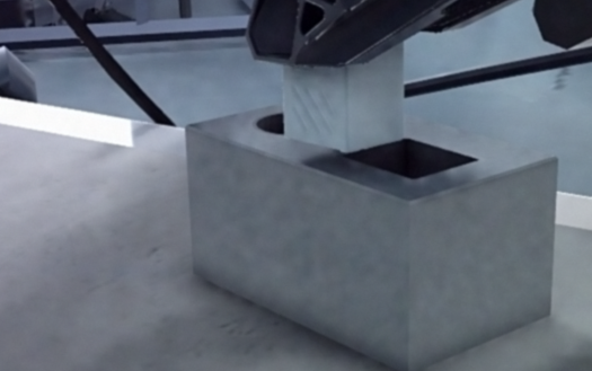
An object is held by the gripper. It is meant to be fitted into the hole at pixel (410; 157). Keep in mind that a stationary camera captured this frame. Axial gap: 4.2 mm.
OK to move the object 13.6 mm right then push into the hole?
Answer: No. Tilt the object's rear end 4 deg towards the camera, pivoting on its leading end. Then make that move, and slide it straight in.
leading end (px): [344, 139]
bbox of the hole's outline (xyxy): [339, 137, 480, 179]
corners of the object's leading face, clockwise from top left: [282, 138], [341, 126], [405, 140], [346, 153]
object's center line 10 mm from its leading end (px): [343, 91]
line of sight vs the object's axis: 77 deg
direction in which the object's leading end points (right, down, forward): [0.02, 0.95, 0.31]
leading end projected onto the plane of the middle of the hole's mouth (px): [344, 159]
